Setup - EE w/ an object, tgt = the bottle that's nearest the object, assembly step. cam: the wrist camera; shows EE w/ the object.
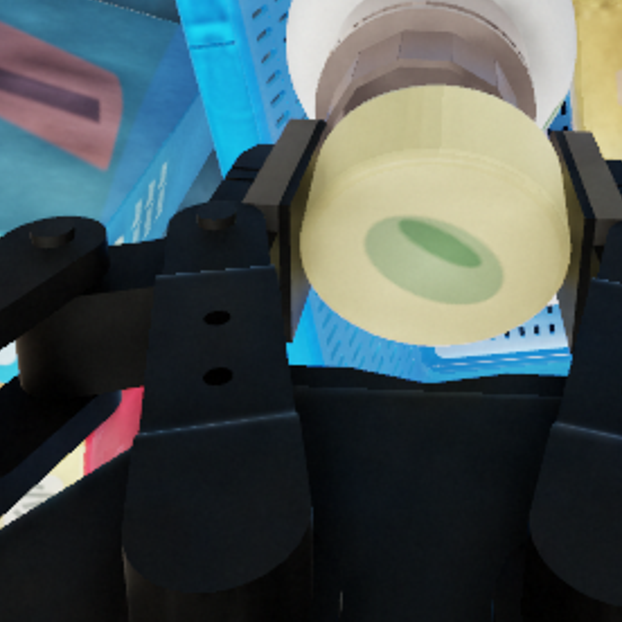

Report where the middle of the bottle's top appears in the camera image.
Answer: (422, 150)
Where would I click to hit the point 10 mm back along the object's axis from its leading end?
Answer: (436, 224)
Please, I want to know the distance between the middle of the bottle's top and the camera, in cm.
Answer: 15.2 cm
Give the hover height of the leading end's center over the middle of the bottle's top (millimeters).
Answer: 9.0
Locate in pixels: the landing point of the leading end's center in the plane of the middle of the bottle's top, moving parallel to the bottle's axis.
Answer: (440, 156)
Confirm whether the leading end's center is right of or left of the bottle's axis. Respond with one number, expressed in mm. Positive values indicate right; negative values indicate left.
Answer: 3.1
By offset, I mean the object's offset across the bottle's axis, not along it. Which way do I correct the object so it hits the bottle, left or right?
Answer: left
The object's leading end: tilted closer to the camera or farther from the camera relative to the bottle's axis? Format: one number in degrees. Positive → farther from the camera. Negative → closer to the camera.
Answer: -11.2
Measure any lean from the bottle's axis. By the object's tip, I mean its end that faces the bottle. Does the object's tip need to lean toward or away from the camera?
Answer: It needs to lean away from the camera.
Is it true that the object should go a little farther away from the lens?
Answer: No
